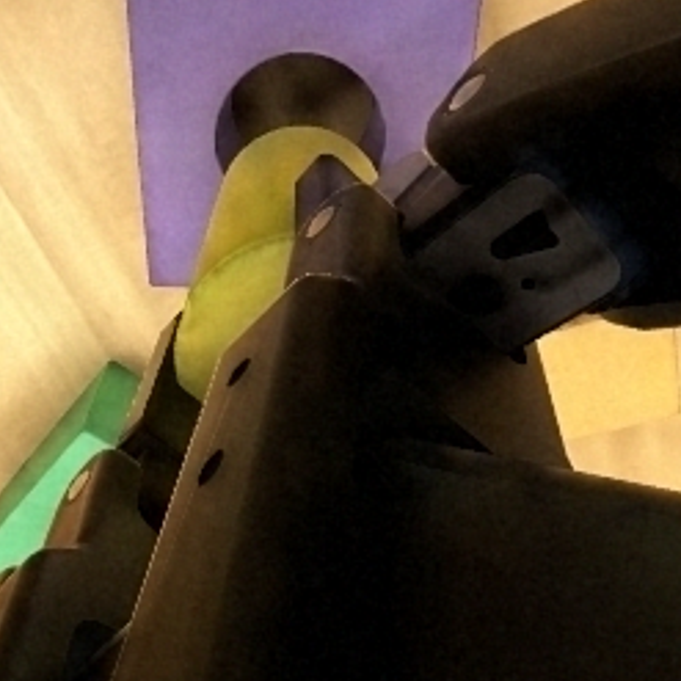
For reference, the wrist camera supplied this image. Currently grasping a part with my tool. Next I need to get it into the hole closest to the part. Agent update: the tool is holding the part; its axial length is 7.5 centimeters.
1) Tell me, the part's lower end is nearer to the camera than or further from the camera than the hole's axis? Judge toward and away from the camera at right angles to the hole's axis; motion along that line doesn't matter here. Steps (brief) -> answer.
Leading end at (301, 208), hole at (300, 141)
Gap along the axis ≈ 5.6 mm
Pushed straight in, it lands at (300, 200)
Its miss has a component of 58.4 px further from the camera
Scale that way ≈ 4.13 px/mm
Offset = 58.4 / 4.13 = 14.1 mm
=> Further
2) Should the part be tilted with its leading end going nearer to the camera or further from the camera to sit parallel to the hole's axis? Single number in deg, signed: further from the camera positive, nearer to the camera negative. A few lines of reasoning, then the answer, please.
If it were straight, the part would be seen about 21° from end-on
It's seen about 17° from end-on
Its tail end leans 21 - 17 = 4° nearer to the camera, so its leading end points further from the camera
=> -4
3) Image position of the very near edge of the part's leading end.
(298, 125)
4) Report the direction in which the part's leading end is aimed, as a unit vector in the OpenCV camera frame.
[0.02, -0.42, 0.91]
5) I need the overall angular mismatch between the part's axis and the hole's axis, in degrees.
4°
